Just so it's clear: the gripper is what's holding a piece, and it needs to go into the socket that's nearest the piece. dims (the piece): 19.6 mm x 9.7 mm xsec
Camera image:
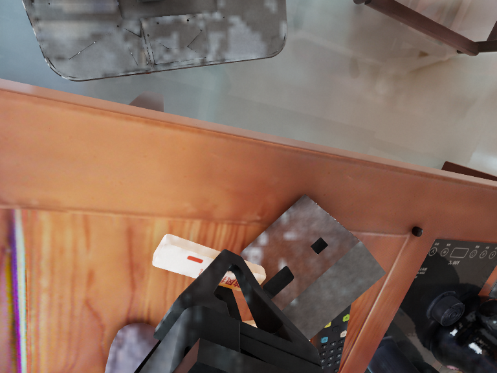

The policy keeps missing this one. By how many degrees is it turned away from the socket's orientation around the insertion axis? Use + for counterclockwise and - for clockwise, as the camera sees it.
-9°
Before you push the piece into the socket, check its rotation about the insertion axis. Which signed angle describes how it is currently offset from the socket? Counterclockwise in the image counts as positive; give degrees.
-9°
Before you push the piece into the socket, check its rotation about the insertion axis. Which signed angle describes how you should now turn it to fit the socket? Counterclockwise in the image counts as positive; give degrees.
+9°
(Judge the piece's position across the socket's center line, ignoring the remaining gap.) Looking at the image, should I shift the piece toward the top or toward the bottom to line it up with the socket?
Shift it toward the top of the image.
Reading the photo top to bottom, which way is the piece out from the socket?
Toward the bottom
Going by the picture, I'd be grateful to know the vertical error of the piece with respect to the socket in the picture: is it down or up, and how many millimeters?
Down, 7.0 mm
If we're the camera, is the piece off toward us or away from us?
away from us
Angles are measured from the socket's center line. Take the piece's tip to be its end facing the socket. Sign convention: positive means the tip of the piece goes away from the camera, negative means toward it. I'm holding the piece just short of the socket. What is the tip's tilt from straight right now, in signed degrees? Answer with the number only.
-8
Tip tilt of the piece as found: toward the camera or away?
As found, the tip is tilted 8° toward the camera.
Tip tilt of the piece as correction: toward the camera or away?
As correction, the tip should be tilted 8° away from the camera.
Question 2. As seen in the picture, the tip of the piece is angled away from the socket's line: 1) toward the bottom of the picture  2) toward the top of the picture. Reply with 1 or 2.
2
